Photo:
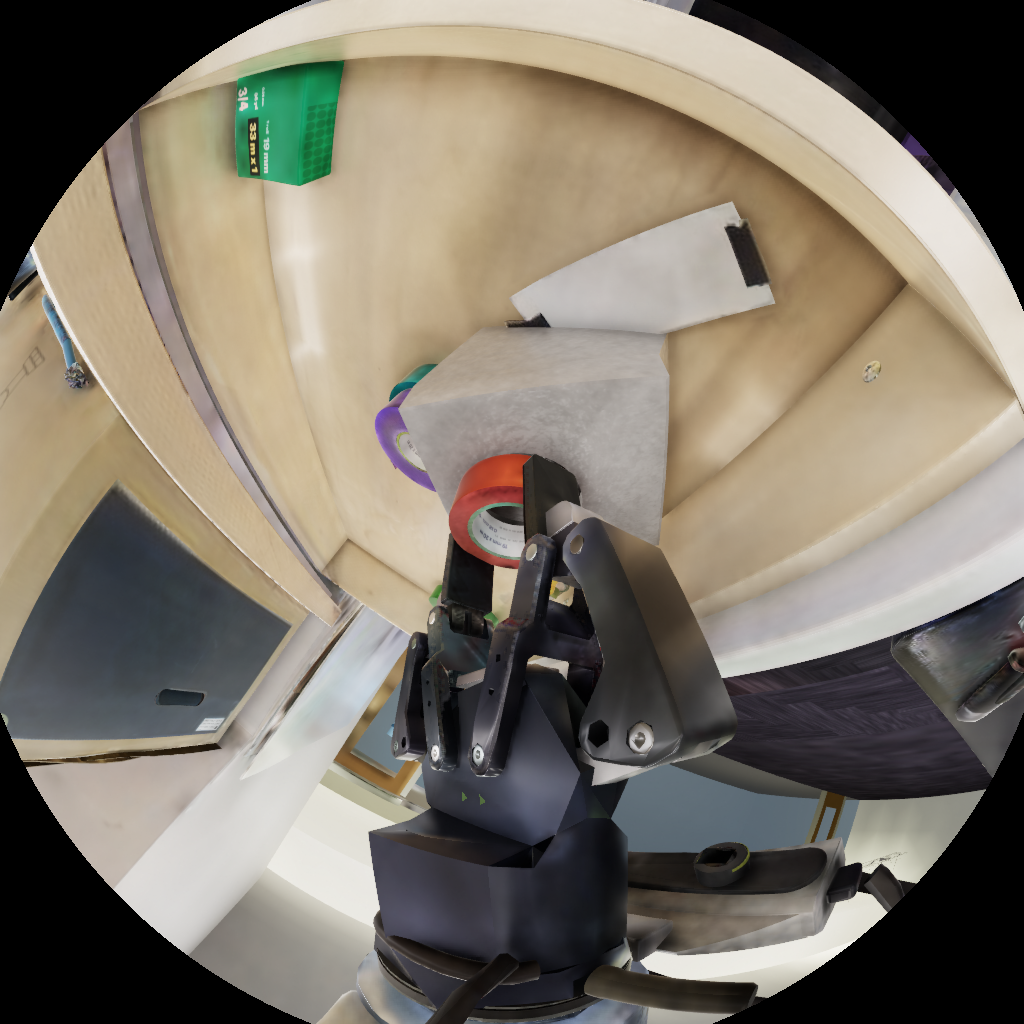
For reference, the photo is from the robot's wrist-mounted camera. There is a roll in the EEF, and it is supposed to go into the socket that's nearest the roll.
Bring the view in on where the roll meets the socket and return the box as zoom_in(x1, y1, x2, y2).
zoom_in(420, 390, 620, 590)
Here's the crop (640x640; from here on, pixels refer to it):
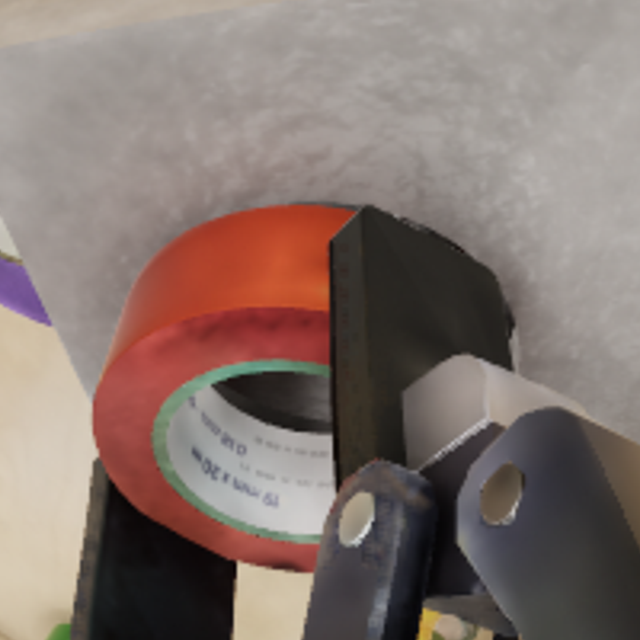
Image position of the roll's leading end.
(311, 354)
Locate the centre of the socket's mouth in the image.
(327, 355)
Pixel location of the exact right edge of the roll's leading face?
(502, 383)
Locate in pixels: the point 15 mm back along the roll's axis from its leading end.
(298, 437)
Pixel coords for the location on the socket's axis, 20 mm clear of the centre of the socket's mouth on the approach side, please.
(310, 467)
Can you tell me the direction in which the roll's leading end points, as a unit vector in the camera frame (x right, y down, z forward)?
[0.12, -0.73, 0.67]
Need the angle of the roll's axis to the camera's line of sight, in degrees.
46 degrees
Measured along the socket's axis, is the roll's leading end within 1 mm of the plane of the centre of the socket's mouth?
yes
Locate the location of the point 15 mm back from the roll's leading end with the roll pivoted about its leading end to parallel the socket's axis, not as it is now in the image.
(297, 436)
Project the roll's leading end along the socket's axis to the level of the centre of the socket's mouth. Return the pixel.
(311, 349)
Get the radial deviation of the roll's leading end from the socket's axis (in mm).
2.4 mm
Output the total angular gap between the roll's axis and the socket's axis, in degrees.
0 degrees
